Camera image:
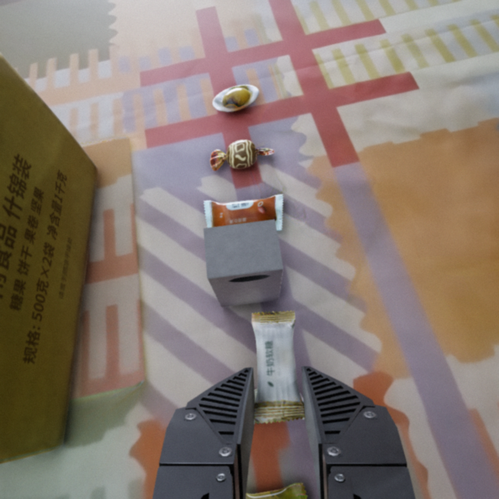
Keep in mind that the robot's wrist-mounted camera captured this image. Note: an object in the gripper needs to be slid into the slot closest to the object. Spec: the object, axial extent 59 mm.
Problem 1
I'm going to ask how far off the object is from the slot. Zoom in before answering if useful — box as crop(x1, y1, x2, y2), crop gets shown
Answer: crop(140, 220, 380, 460)
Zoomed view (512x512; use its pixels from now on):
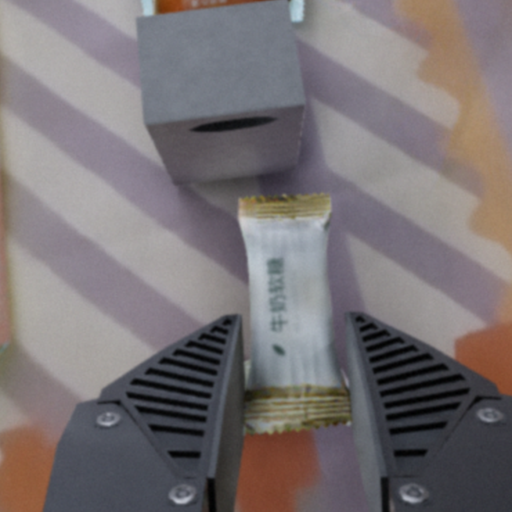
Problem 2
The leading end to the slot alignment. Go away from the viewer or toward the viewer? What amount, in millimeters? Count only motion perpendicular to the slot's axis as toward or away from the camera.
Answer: toward, 8 mm
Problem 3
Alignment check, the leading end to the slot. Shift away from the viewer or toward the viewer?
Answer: toward
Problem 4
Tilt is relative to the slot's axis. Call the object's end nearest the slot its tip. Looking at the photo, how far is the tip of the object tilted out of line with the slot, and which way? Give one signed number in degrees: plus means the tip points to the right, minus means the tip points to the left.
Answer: 4.8°
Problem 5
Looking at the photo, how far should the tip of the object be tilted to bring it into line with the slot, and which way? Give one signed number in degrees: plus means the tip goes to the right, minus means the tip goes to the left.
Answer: -4.8°
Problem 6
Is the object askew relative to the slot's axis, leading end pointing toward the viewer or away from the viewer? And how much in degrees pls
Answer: away, 4.0°
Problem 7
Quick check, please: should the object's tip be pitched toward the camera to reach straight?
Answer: Yes
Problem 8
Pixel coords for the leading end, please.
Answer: (284, 194)
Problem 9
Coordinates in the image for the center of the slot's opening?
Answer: (234, 124)
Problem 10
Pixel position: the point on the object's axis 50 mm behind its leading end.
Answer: (297, 394)
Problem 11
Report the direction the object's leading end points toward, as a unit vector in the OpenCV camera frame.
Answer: [-0.03, -0.88, 0.47]
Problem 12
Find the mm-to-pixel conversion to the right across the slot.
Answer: 3.6
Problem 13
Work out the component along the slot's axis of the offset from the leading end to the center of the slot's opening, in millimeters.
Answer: 19 mm
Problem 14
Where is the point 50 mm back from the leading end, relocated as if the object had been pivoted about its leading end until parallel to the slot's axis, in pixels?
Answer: (314, 393)
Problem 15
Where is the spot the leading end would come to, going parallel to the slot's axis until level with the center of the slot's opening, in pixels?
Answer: (273, 128)
